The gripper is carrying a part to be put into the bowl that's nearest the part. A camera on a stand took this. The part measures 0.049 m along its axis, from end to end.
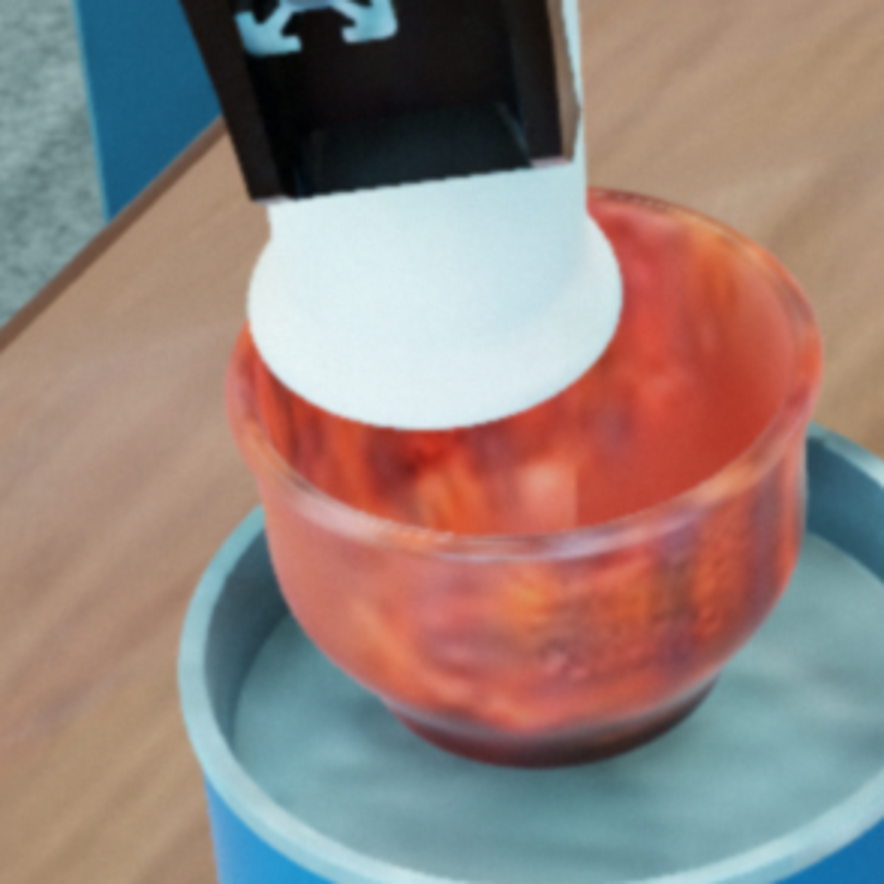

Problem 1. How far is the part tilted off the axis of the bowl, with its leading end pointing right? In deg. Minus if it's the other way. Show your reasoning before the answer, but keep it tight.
Leading end at (435,305)
10 mm back along its center line: (428,208)
If it were straight, that would be at (424,203)
The difference has a component of 3.0 px right
At about 12.88 px/mm, that's 3.0 / 12.88 = 0.2 mm
Its top leans asin(0.2 / 10) = 1° that way, so its leading end points left
=> -1

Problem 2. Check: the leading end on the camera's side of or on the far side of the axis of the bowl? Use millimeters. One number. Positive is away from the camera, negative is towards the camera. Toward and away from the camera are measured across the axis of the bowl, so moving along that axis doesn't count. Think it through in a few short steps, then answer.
Leading end at (435,305), bowl at (522,358)
Gap along the axis ≈ 3.0 mm
Pushed straight in, it lands at (438,335)
Its miss has a component of 31.5 px away from the camera
Scale that way ≈ 7.78 px/mm
Offset = 31.5 / 7.78 = 4.0 mm
=> +4.0

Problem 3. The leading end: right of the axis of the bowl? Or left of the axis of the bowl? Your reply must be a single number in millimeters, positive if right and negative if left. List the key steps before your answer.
Leading end at (435,305), bowl at (522,358)
Gap along the axis ≈ 3.0 mm
Pushed straight in, it lands at (438,335)
Its miss has a component of 81.0 px left
Scale that way ≈ 12.71 px/mm
Offset = 81.0 / 12.71 = 6.4 mm
=> -6.4

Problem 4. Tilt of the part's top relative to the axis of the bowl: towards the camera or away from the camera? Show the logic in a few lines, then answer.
Leading end at (435,305)
10 mm back along its center line: (428,208)
If it were straight, that would be at (424,203)
The difference has a component of 5.3 px towards the camera
At about 7.65 px/mm, that's 5.3 / 7.65 = 0.7 mm
Its top leans asin(0.7 / 10) = 4° that way, so its leading end points away from the camera
=> Towards

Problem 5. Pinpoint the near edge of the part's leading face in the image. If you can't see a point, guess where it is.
(446,430)

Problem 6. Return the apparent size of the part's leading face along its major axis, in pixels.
373

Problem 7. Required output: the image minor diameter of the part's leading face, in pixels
245

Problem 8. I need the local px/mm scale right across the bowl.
12.7

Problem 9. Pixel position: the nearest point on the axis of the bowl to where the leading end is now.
(519,328)

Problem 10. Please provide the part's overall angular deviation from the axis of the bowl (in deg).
4
